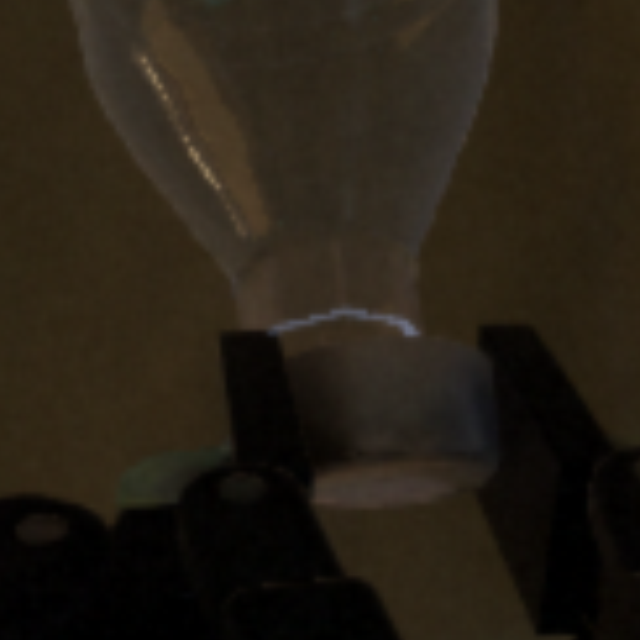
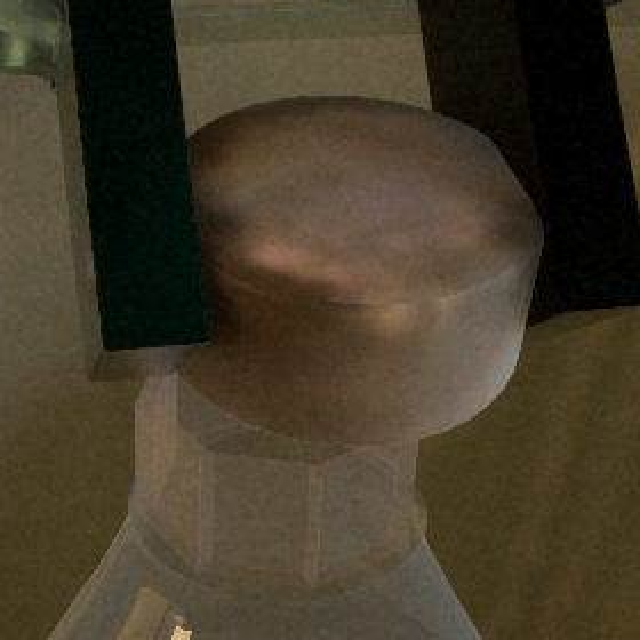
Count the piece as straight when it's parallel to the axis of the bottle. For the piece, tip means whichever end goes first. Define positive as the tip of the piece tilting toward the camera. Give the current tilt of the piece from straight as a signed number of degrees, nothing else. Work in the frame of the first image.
10
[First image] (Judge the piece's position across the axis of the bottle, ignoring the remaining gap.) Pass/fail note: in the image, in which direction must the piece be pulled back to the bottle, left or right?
Left
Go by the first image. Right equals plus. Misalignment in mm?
5.1 mm
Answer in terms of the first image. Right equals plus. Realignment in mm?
-5.1 mm
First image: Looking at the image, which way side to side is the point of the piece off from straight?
Right
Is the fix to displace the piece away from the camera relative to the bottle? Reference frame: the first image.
Yes
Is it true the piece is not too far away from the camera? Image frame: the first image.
Yes
